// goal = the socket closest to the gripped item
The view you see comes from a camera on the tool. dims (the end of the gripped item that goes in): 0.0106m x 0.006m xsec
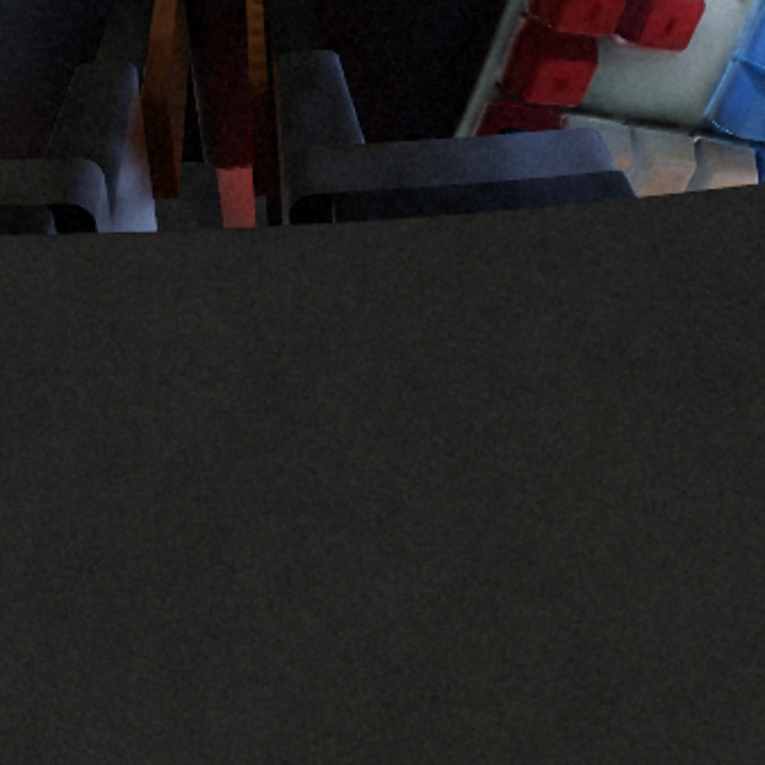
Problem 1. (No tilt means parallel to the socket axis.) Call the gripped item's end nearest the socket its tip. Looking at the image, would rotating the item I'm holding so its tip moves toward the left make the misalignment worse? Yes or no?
No
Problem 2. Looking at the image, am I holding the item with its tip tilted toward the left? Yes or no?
No
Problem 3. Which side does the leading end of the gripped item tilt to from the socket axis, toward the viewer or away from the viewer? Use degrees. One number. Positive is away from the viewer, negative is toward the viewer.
4
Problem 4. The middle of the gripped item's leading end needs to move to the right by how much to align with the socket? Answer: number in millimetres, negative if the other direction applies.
-3
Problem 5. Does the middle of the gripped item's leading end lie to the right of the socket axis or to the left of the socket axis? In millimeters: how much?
Right, 3 mm
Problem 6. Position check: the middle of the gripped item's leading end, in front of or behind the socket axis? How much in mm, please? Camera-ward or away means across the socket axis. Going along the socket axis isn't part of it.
Behind, 3 mm
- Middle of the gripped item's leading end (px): (238, 222)
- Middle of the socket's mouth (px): (220, 235)
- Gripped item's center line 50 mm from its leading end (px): (221, 58)
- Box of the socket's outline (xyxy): [197, 205, 243, 266]
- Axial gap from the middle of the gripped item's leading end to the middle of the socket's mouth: 2 mm
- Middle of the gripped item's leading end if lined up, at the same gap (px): (222, 229)
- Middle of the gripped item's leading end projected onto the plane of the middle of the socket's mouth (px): (236, 228)
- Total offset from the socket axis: 4 mm
